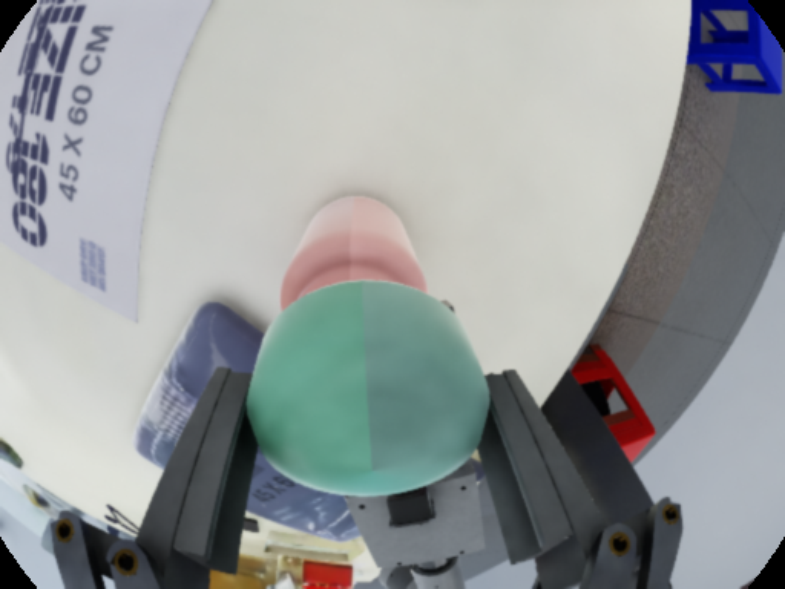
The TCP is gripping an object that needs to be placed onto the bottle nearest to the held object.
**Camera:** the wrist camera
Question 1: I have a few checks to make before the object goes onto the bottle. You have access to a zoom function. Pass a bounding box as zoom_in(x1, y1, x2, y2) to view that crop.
zoom_in(190, 80, 620, 510)
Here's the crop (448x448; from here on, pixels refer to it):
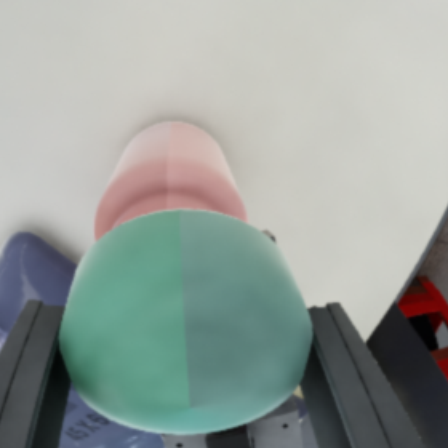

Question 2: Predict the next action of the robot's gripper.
Move the object 5.1 mm to the left and 8.6 mm further from the camera. Then guide it straight on.
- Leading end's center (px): (184, 300)
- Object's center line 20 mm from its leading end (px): (186, 346)
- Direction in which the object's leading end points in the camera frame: [-0.10, -0.49, 0.87]
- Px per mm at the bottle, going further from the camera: 1.9
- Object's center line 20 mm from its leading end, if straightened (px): (186, 346)
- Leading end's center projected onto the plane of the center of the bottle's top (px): (182, 247)
